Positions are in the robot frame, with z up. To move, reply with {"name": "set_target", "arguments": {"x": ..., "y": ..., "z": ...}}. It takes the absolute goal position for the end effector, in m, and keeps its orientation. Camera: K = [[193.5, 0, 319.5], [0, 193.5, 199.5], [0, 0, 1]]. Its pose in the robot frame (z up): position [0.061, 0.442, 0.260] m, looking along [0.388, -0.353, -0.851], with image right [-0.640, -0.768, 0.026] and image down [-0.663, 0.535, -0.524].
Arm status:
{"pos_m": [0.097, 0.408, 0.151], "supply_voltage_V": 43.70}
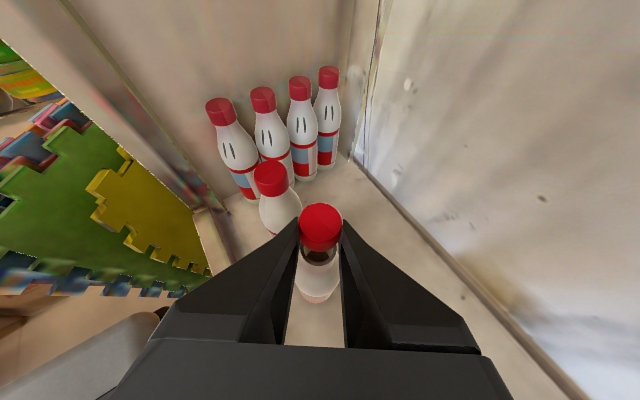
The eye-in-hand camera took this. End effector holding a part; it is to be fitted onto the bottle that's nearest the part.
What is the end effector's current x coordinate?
0.097 m

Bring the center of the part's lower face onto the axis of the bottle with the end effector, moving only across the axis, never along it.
{"name": "set_target", "arguments": {"x": 0.090, "y": 0.415, "z": 0.151}}
